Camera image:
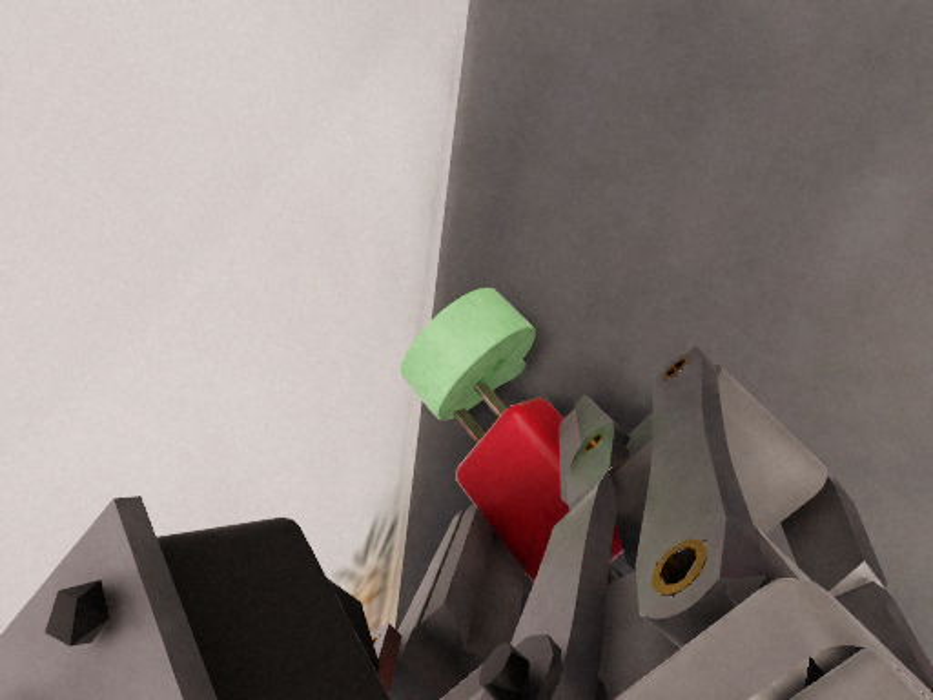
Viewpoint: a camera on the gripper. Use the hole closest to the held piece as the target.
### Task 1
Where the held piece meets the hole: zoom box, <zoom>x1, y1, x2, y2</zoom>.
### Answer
<zoom>370, 340, 590, 560</zoom>
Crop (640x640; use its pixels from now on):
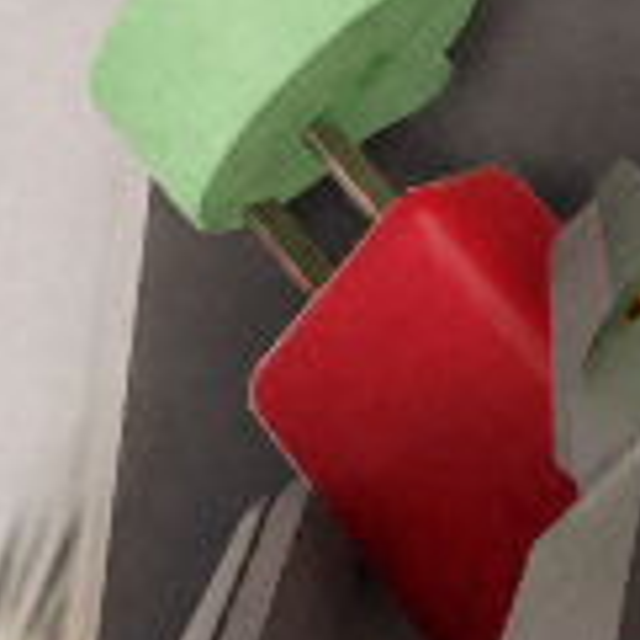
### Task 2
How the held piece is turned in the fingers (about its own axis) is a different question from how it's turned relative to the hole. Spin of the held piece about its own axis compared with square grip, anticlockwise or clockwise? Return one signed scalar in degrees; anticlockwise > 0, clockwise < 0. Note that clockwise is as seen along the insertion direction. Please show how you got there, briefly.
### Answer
Across its leading end, its midline runs from (253, 208) to (320, 122)
Square in the fingers, that would run from (244, 210) to (328, 122)
So it's rolled about 15° anticlockwise
=> 15
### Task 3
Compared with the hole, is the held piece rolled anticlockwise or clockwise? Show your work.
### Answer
Across its leading end, its midline runs from (253, 208) to (320, 122)
Matched to the hole, that would run from (247, 210) to (326, 122)
So it's rolled about 10° anticlockwise
=> anticlockwise
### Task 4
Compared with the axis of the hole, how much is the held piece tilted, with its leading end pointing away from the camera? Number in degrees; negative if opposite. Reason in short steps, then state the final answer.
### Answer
If it were straight, the held piece would be seen about 75° from end-on
It's seen about 72° from end-on
Its tail end leans 75 - 72 = 3° nearer to the camera, so its leading end points further from the camera
=> 3
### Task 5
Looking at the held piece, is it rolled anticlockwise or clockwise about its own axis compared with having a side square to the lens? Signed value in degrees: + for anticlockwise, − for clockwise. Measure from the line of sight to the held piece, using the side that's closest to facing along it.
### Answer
32
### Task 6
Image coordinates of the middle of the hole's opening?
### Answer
(343, 101)
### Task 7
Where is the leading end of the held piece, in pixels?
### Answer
(286, 166)
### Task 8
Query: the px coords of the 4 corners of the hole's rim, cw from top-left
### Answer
(374, 52), (398, 52), (313, 147), (286, 151)
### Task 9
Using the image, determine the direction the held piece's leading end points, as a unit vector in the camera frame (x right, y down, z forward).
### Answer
[-0.62, -0.69, 0.38]
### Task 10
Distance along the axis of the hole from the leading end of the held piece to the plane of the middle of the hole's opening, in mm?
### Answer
1.8 mm
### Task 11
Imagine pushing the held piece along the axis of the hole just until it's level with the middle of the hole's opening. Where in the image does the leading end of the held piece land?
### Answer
(275, 155)
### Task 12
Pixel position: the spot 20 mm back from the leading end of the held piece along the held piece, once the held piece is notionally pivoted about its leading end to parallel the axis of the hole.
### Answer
(405, 299)
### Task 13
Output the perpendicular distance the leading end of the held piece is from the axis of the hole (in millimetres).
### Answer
10.4
